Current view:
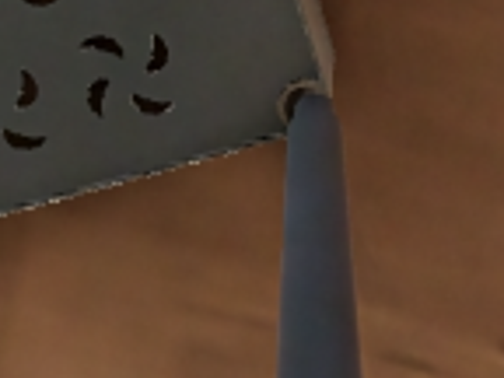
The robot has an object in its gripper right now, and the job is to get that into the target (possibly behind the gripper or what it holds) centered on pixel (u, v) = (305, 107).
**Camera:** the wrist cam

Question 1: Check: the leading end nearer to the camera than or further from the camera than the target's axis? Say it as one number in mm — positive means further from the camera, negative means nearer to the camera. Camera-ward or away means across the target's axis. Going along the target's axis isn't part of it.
2

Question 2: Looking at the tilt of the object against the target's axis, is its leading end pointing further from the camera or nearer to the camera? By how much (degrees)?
nearer, 1°
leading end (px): x=315, y=113
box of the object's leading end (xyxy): [294, 93, 335, 132]
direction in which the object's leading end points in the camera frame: [-0.11, -0.40, 0.91]
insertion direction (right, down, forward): [-0.11, -0.39, 0.91]

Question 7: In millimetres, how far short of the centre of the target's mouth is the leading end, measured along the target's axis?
Hard to tell at this size: roughly 0 to 15 mm. A closer look would settle it.
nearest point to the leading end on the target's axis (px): x=305, y=108
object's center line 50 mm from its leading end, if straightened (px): x=316, y=170
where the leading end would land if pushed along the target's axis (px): x=315, y=112
